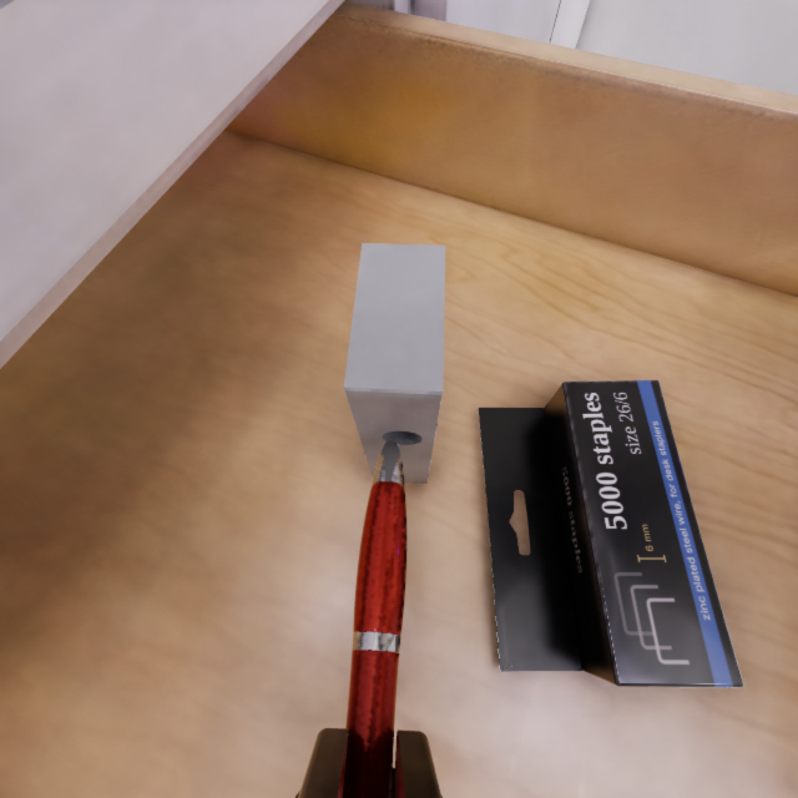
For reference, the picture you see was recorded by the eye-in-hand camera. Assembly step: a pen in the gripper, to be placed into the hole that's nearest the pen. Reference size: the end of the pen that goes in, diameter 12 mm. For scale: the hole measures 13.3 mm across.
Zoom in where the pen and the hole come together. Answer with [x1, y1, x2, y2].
[230, 360, 470, 600]
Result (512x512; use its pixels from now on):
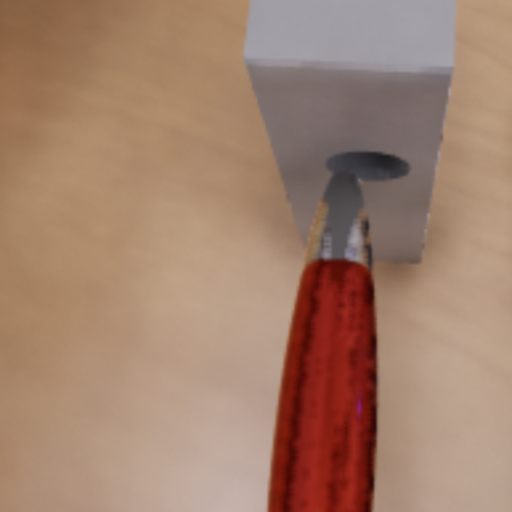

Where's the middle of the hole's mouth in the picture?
(367,166)

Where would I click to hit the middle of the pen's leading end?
(344,175)

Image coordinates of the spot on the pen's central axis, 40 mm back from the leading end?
(323,466)

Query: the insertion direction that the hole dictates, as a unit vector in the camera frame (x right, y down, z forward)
[0.06, -0.91, 0.41]

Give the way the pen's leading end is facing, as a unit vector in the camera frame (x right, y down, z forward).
[0.06, -0.83, 0.55]

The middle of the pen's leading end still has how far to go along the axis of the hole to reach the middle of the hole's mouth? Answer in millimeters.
2.7 mm

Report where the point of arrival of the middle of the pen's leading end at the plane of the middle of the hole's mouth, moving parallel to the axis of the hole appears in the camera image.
(346,157)

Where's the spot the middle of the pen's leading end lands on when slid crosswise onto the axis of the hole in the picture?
(366,183)

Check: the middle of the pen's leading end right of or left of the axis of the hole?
left

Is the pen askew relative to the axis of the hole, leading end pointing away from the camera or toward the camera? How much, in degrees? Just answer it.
away, 9 degrees

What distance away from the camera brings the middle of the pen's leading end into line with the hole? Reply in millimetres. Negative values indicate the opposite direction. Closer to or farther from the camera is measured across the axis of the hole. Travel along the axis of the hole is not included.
+3.4

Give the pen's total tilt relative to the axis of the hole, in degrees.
9 degrees
